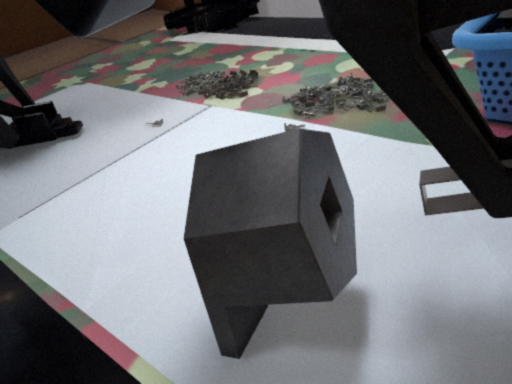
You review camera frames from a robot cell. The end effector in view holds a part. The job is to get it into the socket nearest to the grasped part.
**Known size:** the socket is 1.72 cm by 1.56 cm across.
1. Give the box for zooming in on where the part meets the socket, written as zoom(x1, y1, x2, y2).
zoom(250, 80, 510, 340)
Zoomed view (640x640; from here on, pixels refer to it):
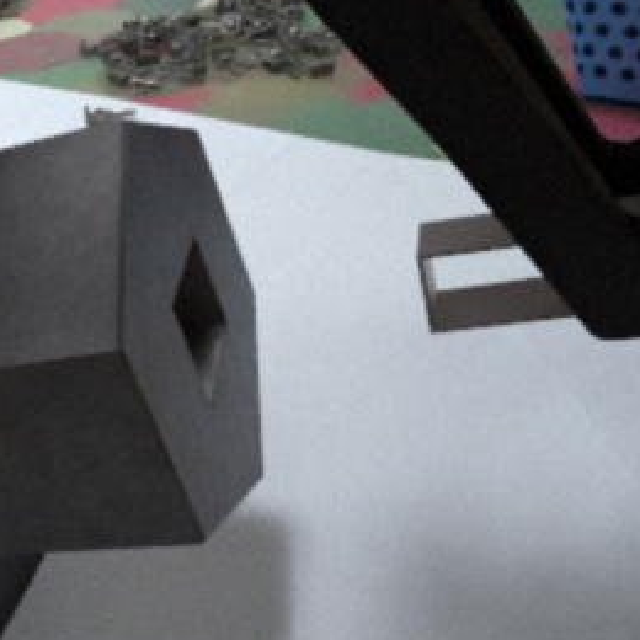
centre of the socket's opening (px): [201, 316]
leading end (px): [424, 277]
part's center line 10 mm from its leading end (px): [510, 265]
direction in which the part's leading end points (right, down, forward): [-0.89, 0.14, 0.44]
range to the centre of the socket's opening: 14.3 cm
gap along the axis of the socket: 28 mm
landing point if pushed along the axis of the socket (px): [210, 310]
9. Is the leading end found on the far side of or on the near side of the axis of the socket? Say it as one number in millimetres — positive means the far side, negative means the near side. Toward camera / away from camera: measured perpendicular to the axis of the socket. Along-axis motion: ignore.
+5
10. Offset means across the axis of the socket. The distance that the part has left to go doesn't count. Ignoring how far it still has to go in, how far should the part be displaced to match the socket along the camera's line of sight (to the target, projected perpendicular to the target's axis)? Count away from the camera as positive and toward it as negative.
-5 mm
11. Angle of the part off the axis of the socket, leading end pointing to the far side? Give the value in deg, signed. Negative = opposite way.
-1
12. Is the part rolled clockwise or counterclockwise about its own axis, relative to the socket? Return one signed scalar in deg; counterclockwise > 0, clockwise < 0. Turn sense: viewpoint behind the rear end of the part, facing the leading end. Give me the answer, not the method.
-13
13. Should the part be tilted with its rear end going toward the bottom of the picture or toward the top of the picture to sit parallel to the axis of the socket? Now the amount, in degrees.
up, 1°
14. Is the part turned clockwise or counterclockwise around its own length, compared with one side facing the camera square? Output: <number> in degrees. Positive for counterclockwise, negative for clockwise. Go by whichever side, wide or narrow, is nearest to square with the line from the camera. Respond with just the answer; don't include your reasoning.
+22
